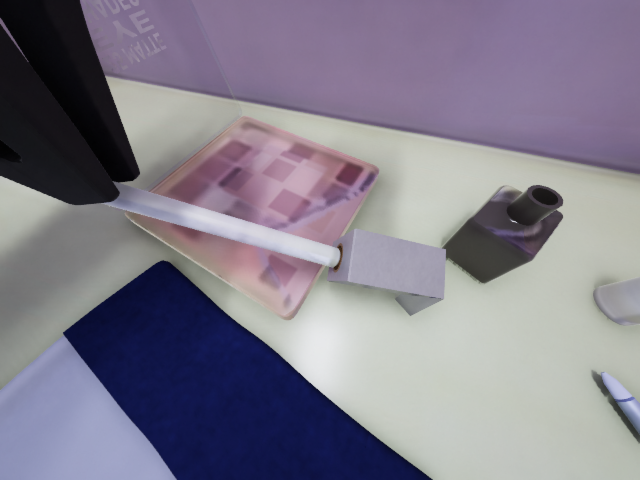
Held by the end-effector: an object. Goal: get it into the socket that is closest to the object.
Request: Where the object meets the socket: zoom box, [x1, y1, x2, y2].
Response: [270, 200, 380, 310]
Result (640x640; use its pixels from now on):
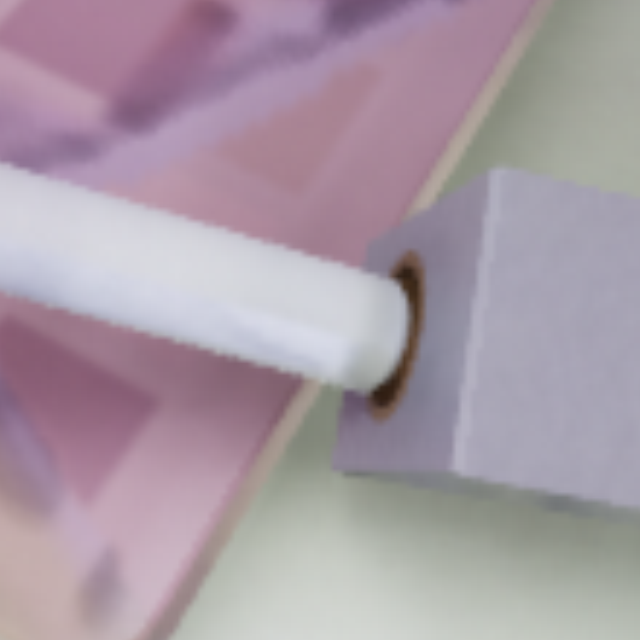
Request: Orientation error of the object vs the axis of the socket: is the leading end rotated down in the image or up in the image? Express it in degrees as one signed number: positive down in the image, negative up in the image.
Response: 4
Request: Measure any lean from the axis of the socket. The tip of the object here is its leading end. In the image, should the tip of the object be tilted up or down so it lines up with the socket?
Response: up
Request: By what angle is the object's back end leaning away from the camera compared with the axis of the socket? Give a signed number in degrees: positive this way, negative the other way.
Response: -1
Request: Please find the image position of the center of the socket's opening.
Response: [393, 336]
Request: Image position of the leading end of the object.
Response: [395, 341]
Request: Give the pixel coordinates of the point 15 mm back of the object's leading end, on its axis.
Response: [167, 275]
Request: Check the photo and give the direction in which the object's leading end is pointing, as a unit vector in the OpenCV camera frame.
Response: [0.94, 0.28, 0.20]
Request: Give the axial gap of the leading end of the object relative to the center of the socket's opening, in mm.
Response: 0
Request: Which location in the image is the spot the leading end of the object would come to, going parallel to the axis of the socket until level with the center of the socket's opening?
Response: [400, 342]
